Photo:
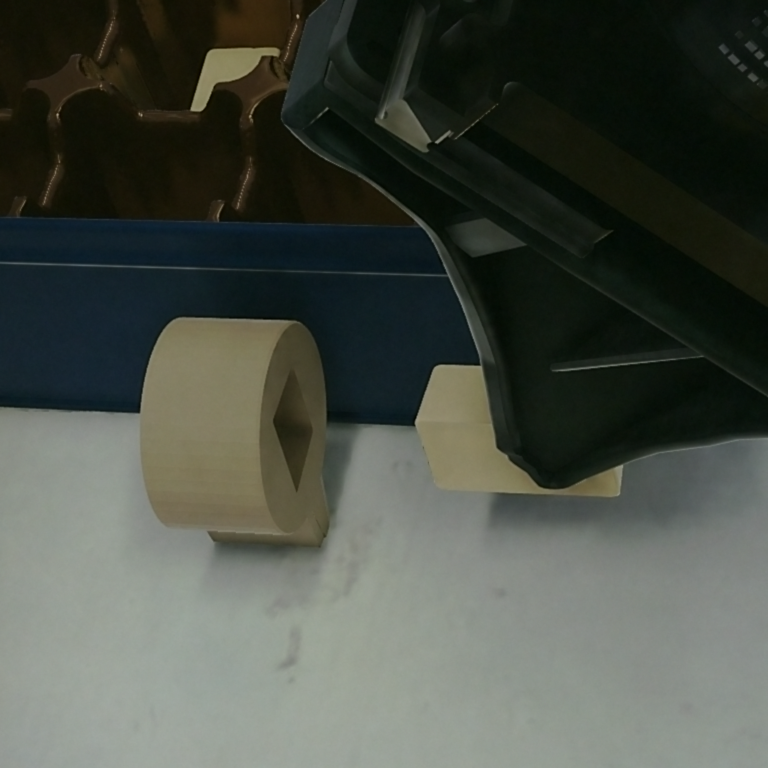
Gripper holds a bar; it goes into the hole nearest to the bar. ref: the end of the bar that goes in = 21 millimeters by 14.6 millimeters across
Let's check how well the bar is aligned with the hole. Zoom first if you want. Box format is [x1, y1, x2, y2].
[100, 250, 540, 690]
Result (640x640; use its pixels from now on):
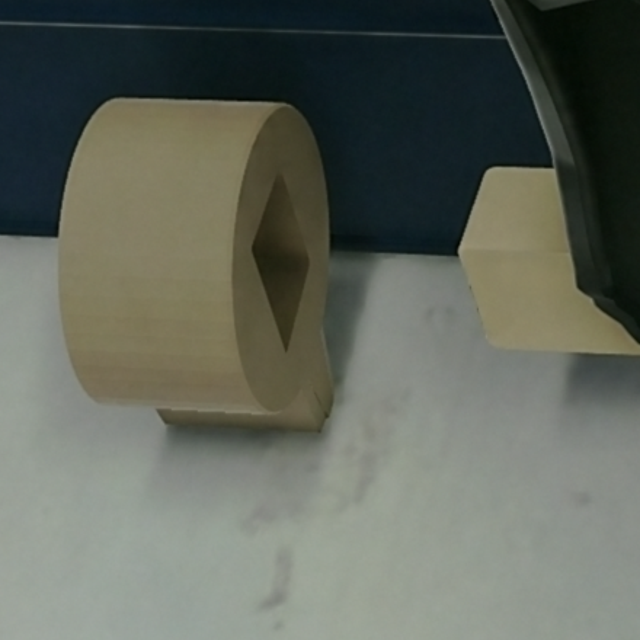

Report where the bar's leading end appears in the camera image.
[483, 256]

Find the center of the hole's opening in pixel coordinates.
[282, 259]

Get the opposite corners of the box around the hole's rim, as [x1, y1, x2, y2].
[251, 168, 307, 348]

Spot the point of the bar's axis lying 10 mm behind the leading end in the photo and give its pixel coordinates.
[557, 258]

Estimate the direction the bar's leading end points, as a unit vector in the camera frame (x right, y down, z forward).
[-0.96, -0.02, 0.29]

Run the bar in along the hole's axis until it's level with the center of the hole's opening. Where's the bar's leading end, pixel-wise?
[259, 246]

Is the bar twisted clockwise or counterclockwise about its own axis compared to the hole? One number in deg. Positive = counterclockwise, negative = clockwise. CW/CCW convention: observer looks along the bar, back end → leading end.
1

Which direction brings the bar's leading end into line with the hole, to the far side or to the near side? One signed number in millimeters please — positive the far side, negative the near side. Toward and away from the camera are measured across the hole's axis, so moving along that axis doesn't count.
9.8

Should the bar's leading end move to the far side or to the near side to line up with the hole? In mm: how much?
Far side, 9.8 mm

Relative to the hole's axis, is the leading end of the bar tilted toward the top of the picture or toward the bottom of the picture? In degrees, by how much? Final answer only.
Down, 1°

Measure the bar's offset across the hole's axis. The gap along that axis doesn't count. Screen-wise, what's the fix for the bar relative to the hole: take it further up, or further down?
Take it further down on the screen.

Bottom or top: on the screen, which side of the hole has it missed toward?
top
